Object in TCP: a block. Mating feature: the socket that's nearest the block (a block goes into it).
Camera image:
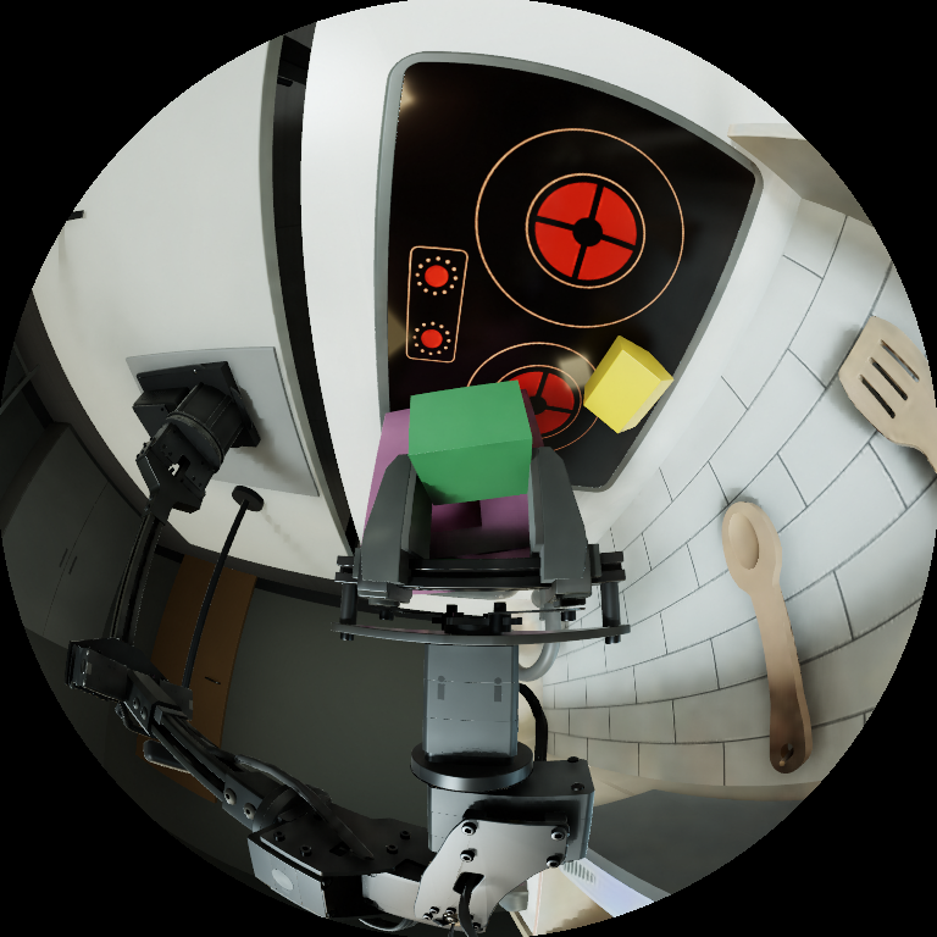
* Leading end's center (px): (478, 472)
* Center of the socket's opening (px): (433, 503)
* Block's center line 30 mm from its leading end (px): (469, 427)
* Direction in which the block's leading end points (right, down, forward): [0.13, 0.52, 0.84]
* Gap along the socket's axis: 15.5 mm
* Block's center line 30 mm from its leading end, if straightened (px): (465, 417)
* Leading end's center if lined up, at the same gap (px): (424, 483)
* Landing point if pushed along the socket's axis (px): (483, 494)
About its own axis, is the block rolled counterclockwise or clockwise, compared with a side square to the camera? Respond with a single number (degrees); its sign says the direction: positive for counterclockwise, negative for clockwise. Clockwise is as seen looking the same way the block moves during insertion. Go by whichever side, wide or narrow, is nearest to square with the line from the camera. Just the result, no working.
-4
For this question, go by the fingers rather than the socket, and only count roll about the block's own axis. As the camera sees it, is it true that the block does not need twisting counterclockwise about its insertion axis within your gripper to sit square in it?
Yes
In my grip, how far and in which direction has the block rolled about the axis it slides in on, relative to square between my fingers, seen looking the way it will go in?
6° counterclockwise
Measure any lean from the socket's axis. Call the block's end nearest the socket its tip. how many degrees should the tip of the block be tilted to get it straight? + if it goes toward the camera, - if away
+10°
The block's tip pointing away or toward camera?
away
